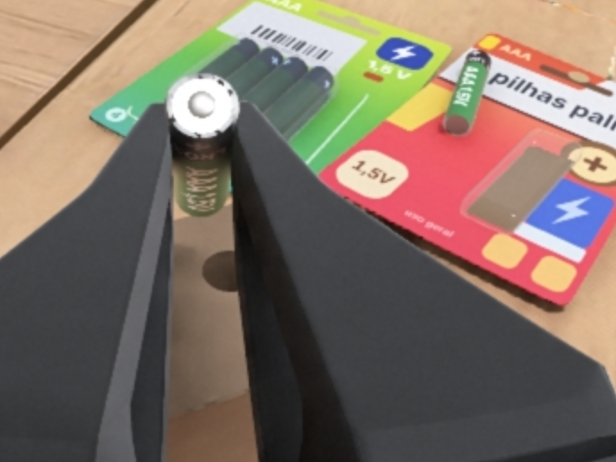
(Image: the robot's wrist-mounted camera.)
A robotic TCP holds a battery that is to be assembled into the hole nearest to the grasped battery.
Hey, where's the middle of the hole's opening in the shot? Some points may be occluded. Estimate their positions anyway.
(230, 270)
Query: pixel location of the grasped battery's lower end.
(200, 191)
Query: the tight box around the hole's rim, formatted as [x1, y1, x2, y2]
[202, 250, 258, 291]
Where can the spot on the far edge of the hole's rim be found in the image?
(230, 250)
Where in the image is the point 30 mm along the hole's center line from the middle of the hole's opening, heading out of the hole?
(234, 165)
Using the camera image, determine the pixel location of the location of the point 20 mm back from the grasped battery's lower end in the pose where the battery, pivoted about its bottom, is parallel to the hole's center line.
(201, 107)
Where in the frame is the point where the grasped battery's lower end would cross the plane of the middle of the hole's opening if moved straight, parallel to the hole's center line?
(200, 278)
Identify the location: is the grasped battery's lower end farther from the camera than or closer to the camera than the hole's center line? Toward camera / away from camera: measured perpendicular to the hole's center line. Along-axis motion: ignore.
closer
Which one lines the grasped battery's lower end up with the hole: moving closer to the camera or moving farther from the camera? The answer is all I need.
farther
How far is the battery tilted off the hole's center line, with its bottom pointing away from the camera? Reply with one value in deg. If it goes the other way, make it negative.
31
